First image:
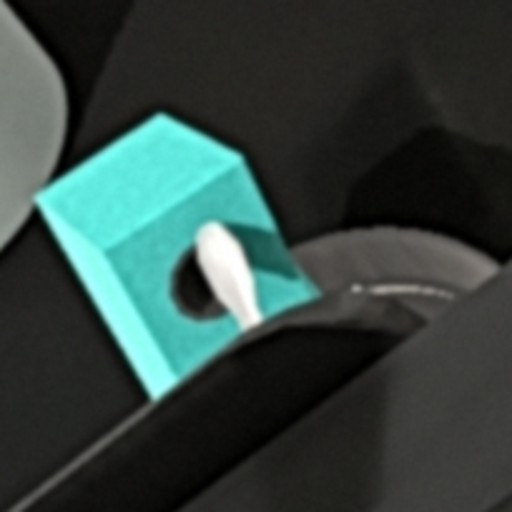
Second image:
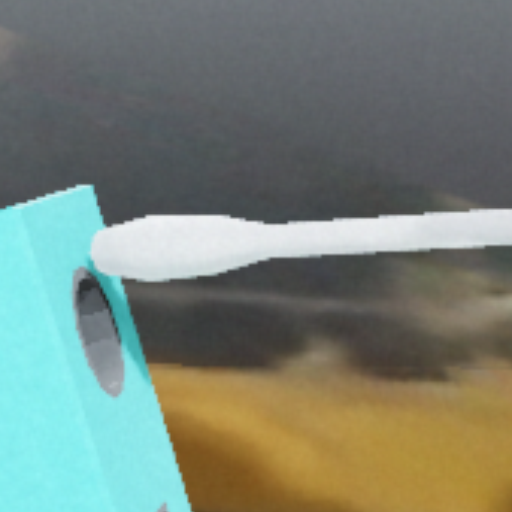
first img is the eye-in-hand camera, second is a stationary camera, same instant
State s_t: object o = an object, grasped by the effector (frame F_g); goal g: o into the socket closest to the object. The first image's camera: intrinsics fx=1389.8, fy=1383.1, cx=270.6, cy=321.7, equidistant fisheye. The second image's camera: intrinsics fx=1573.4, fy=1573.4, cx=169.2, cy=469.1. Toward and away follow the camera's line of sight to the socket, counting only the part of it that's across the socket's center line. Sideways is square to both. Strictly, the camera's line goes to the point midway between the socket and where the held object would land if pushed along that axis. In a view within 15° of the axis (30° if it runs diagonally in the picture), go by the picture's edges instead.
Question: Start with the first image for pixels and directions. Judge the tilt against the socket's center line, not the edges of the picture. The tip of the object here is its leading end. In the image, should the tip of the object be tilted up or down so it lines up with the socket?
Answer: down
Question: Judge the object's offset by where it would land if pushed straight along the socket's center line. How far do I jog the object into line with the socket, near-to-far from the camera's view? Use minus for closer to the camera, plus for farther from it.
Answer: +4 mm
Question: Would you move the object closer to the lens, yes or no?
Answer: No
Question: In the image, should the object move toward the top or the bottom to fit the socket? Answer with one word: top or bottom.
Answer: bottom
